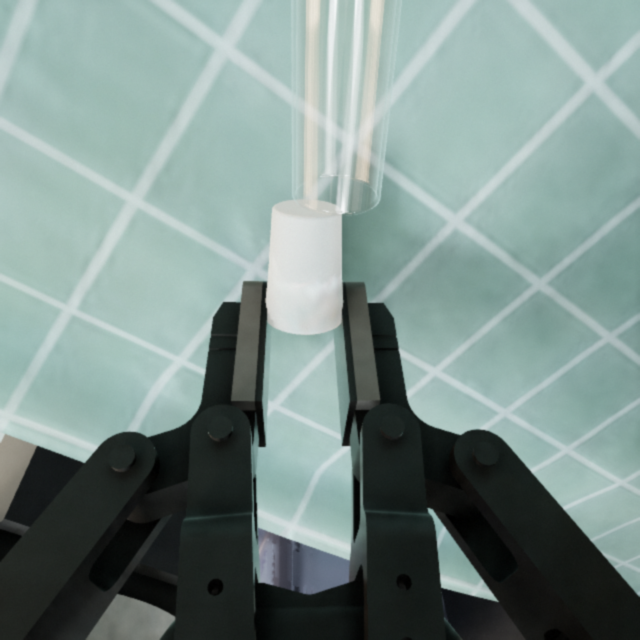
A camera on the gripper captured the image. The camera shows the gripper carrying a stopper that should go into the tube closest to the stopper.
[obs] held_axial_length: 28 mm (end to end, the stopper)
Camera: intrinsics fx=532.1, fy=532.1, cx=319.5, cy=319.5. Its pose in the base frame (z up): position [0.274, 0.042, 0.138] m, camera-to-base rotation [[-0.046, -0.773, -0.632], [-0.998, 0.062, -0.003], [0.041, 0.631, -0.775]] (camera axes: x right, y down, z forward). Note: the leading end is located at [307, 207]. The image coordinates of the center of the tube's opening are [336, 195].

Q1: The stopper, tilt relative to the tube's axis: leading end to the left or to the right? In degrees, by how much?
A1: 0°
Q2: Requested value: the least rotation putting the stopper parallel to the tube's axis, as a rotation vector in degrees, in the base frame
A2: [-1, -12, 1]
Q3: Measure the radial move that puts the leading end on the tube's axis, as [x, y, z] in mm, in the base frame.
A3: [-0.5, -6.5, 0.2]
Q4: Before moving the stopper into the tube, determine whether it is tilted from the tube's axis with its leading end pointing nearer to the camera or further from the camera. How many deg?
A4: 12° further
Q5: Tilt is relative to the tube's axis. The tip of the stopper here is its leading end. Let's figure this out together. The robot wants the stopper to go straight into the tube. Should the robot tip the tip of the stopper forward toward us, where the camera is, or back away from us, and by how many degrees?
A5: Forward toward us, 12 degrees.
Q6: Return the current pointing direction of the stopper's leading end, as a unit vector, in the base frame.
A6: [0.97, -0.09, -0.21]
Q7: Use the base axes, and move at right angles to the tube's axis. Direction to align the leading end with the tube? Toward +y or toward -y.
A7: -y
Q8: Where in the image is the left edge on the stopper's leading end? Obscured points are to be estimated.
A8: [272, 205]
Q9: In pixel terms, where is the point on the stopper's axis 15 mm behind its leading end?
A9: [305, 268]
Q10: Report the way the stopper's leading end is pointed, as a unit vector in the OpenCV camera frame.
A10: [0.04, -0.89, -0.45]
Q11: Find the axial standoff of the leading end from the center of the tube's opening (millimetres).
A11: 3
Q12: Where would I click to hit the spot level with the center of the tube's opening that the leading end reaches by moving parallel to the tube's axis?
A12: [307, 194]
